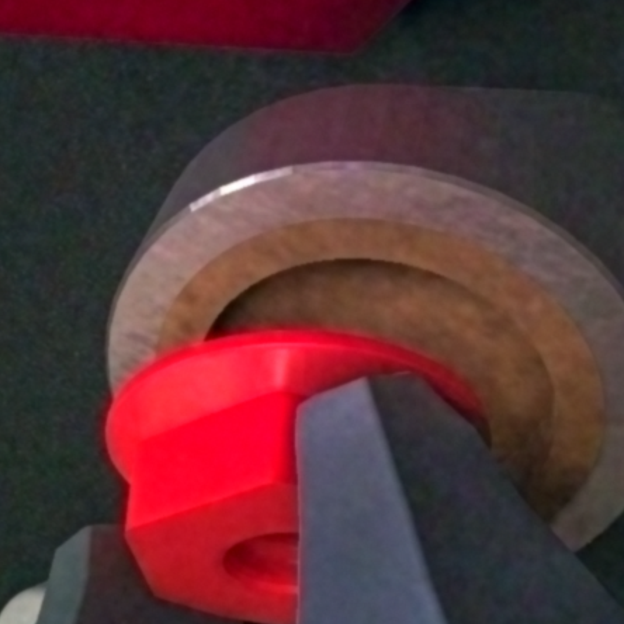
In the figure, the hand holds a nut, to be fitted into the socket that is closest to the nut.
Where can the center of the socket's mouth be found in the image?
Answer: [371, 408]
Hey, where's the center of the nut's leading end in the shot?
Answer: [298, 436]
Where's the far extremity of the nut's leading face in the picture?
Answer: [275, 519]
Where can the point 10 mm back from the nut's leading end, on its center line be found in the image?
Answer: [296, 538]
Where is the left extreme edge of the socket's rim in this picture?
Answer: [197, 366]
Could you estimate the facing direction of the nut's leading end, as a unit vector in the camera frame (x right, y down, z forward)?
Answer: [0.02, -0.74, 0.67]
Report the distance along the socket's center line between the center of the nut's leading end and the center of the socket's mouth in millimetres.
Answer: 16.7 mm
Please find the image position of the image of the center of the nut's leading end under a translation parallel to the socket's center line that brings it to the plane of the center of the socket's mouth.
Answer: [327, 327]
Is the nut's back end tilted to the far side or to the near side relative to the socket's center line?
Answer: far side
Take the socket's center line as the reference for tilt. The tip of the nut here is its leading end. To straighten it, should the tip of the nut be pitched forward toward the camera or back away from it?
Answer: The tip should be pitched back away from the camera.
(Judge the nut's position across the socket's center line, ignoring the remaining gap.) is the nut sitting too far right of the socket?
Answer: no
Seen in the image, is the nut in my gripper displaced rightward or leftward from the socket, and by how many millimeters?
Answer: Leftward, 6.6 mm
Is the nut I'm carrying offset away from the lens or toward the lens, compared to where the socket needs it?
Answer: It's offset toward the lens.
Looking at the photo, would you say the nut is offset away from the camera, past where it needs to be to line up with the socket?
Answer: No
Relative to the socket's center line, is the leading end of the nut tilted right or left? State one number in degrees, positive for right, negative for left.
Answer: -12
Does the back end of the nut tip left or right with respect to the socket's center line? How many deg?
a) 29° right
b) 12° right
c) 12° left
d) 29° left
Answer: b
